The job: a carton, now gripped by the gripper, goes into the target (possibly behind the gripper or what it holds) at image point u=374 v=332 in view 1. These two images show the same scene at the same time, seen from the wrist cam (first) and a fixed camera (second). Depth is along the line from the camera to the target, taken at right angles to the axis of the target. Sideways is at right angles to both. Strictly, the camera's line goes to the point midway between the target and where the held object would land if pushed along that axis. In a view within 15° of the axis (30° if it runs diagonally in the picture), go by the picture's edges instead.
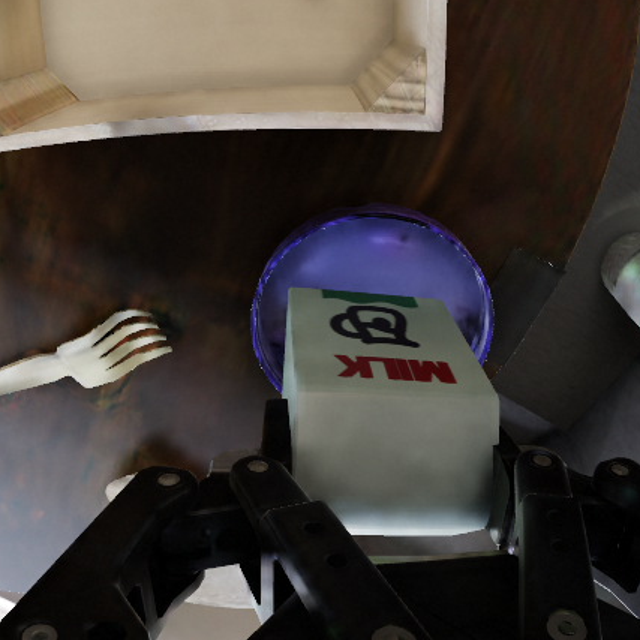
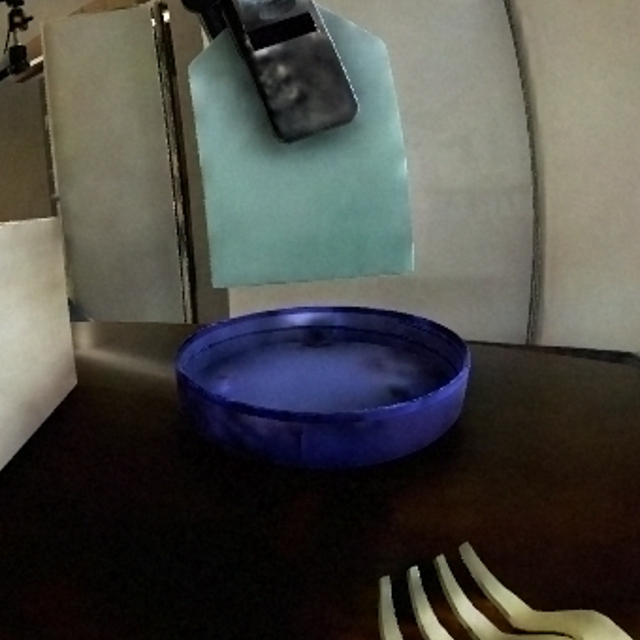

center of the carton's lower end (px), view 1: (359, 358)
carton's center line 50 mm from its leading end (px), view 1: (379, 457)
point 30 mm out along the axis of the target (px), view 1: (380, 378)
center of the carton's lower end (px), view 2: (310, 269)
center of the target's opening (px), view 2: (323, 345)
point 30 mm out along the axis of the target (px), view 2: (323, 250)
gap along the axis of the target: 26 mm
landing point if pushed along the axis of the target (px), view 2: (310, 354)
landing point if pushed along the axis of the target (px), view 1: (355, 320)
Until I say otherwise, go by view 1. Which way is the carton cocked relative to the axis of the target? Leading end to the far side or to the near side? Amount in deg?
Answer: far side, 1 deg
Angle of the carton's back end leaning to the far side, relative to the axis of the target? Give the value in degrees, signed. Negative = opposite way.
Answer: -1
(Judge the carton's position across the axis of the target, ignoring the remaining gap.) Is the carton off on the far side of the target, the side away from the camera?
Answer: No
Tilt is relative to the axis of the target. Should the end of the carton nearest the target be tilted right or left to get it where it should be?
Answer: right
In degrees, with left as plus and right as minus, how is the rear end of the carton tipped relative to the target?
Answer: -4°
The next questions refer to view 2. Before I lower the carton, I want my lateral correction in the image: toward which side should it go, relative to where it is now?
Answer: The right.
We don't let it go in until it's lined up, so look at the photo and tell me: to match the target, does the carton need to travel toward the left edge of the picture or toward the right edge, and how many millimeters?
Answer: Toward the right edge, 4 mm
